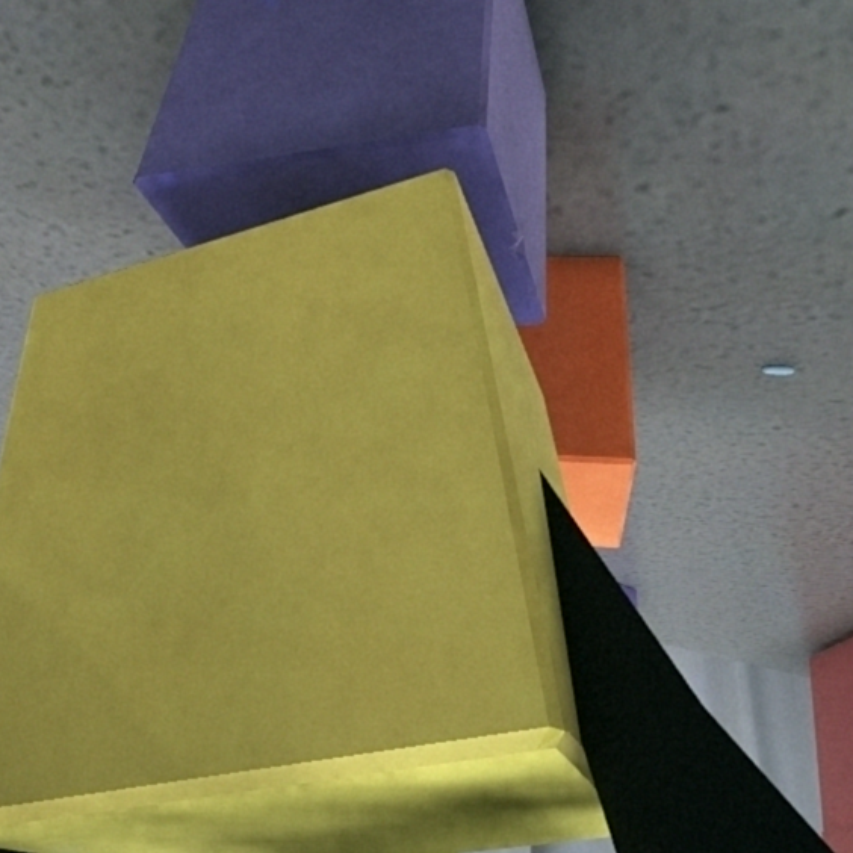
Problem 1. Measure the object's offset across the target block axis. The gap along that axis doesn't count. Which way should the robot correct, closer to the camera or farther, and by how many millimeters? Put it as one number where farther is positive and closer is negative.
+5.3 mm
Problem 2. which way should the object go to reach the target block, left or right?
right
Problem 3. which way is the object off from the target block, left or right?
left
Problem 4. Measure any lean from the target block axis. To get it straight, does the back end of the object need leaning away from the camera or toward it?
Away from the camera
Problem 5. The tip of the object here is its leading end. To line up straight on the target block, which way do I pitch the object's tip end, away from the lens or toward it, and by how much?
Toward the lens, 6°
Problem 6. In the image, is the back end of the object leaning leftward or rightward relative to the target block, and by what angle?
Rightward, 10°
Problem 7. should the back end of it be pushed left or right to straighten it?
left
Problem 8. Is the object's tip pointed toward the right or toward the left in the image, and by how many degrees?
Toward the left, 10°
